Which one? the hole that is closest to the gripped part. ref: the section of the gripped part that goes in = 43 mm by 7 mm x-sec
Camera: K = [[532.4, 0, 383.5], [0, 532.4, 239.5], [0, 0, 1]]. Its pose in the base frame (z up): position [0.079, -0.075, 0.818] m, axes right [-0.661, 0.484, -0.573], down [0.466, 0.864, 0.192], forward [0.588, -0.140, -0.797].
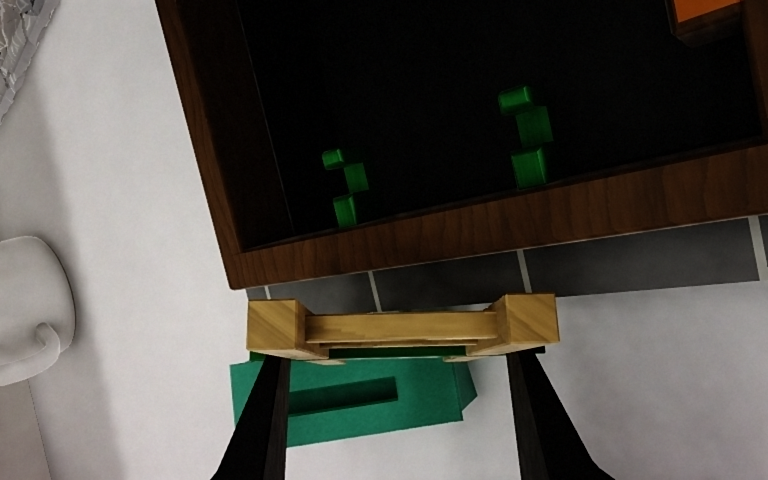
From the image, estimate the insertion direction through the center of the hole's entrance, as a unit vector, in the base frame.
[0.66, 0.04, -0.75]
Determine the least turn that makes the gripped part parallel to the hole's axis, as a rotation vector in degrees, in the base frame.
[-2, 2, -1]
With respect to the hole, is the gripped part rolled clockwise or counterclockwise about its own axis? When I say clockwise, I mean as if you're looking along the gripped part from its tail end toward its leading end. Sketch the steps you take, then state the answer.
Across its leading end, its midline runs from (322, 352) to (465, 349)
Matched to the hole, that would run from (323, 361) to (464, 340)
So it's rolled about 7° clockwise
Answer: Clockwise
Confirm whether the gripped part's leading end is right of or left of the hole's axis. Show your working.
Leading end at (394, 351), hole at (328, 398)
Gap along the axis ≈ 12.0 mm
Pushed straight in, it lands at (393, 351)
Its miss has a component of 64.6 px right
Scale that way ≈ 3.11 px/mm
Offset = 64.6 / 3.11 = 20.8 mm
Answer: Right
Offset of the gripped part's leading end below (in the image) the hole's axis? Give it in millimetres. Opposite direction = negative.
-14.8
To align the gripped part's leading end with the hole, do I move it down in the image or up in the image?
Down
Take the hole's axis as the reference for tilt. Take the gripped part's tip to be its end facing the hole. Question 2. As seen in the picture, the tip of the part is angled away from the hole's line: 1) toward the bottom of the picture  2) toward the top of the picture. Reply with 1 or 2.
1
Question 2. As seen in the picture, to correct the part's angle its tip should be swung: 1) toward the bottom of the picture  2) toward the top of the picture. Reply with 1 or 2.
2
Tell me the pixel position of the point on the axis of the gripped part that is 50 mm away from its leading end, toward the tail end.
(397, 340)
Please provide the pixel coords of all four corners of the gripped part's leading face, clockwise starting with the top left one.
(322, 341), (464, 337), (466, 361), (322, 364)
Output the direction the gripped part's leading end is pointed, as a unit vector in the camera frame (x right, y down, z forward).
[0.01, 0.25, 0.97]
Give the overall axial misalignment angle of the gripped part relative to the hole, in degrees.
3°
